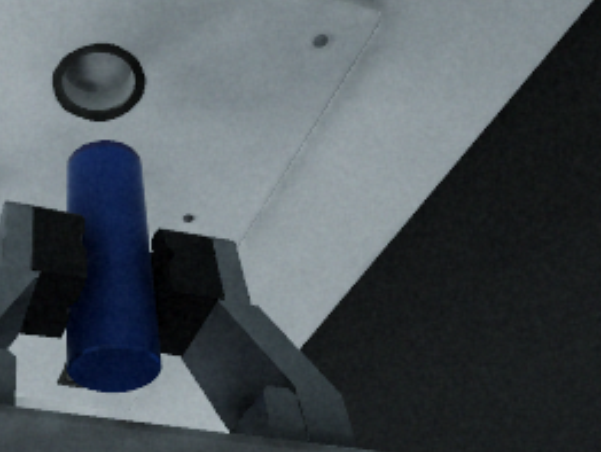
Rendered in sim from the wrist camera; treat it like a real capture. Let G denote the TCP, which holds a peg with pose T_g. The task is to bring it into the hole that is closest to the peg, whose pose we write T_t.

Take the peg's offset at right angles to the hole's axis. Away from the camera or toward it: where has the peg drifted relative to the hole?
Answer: Away from it
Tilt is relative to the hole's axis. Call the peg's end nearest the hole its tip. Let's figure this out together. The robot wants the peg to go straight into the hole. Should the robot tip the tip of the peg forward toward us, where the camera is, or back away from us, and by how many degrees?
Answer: Back away from us, 3 degrees.
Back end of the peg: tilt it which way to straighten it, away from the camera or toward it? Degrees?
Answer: Toward the camera, 3°
